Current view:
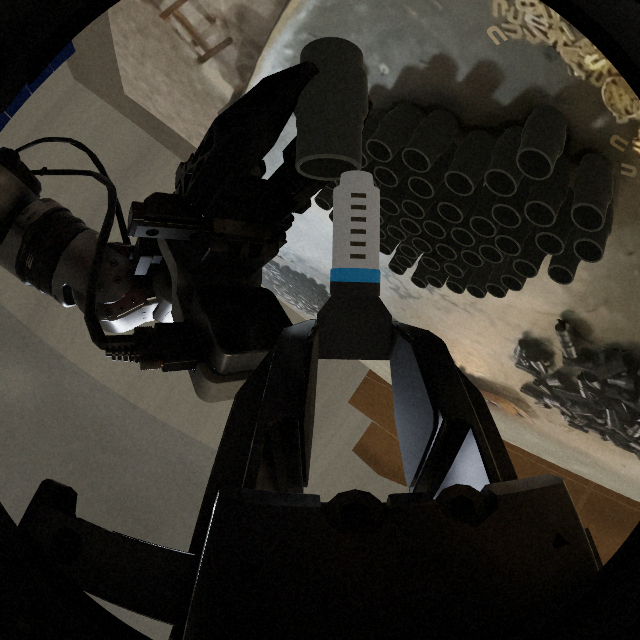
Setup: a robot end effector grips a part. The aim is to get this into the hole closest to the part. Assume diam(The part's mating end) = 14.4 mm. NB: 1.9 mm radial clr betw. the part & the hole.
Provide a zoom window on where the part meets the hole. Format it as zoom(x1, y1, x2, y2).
zoom(230, 120, 450, 340)
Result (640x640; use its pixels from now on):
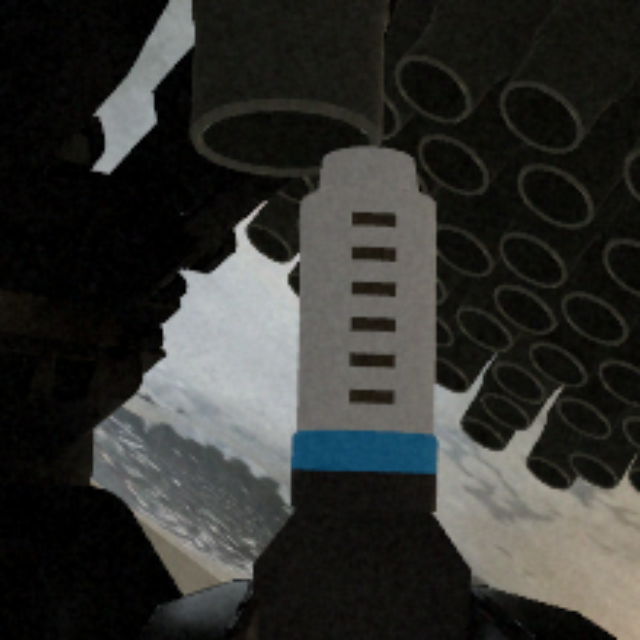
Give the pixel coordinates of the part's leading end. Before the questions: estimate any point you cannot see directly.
[368, 161]
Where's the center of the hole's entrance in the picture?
[285, 144]
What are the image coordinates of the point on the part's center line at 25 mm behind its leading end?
[366, 386]
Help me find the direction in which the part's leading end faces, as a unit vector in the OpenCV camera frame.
[0.02, -0.99, -0.12]
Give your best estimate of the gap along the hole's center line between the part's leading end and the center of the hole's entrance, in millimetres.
2 mm
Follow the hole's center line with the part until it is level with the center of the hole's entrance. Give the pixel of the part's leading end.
[368, 146]
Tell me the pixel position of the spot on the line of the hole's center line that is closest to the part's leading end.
[285, 159]
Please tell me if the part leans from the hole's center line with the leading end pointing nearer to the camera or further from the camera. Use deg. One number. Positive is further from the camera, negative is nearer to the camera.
-4
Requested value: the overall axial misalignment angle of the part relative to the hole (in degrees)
4°
